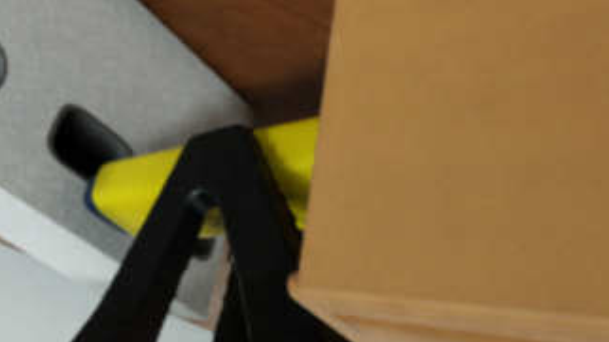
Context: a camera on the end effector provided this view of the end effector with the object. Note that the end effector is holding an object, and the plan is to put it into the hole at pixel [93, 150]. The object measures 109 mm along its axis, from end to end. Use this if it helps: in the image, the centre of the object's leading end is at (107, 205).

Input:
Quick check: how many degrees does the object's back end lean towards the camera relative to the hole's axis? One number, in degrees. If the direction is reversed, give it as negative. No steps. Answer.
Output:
-5

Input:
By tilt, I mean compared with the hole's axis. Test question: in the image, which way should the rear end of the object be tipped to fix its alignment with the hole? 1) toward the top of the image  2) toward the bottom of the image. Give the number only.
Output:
2

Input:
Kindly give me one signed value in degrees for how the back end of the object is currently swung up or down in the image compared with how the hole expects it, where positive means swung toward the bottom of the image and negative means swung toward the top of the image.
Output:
-4°

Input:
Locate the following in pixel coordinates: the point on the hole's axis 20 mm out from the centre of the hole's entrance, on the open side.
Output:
(143, 143)

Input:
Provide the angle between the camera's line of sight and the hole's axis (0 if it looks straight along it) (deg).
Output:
38

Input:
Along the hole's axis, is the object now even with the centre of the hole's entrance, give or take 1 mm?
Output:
No

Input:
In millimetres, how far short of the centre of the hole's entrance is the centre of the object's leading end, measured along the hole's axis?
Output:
4.6 mm

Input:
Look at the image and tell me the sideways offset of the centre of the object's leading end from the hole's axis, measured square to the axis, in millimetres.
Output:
14.3
